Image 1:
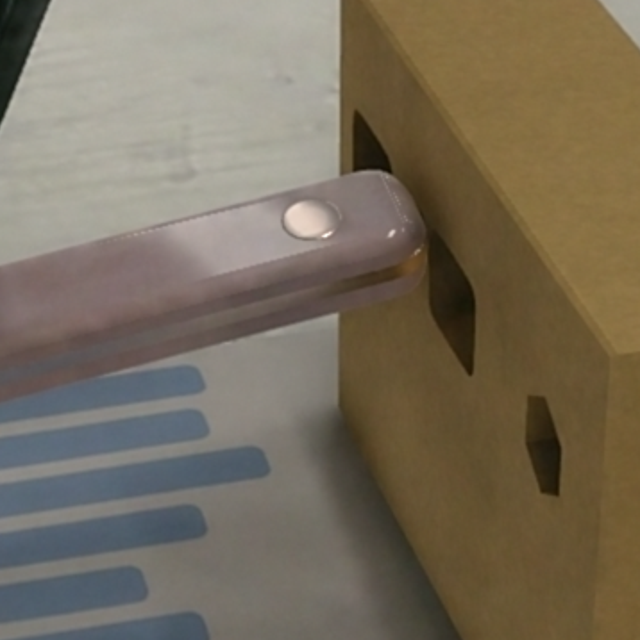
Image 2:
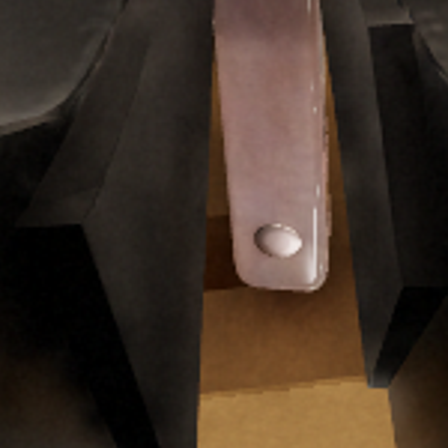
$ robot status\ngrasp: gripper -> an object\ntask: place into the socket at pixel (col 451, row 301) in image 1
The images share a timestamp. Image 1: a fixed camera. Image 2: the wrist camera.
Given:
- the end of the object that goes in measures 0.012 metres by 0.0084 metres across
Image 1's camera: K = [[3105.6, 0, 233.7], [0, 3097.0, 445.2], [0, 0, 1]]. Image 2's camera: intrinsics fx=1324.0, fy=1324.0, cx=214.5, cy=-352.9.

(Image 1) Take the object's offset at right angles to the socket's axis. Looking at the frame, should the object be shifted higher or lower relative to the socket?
Lower
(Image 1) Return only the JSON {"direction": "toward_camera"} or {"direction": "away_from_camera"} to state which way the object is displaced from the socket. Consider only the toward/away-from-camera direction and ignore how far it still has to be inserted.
{"direction": "away_from_camera"}
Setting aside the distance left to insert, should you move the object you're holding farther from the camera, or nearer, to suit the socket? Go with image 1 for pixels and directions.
Nearer
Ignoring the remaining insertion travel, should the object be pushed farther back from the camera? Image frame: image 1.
No.
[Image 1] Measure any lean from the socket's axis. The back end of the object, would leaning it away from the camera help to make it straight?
No
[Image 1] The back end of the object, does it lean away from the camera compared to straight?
Yes
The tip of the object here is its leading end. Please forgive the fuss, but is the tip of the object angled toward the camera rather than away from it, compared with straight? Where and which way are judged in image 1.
Yes
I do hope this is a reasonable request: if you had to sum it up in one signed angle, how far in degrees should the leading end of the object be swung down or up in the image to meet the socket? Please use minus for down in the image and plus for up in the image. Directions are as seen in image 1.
-6°
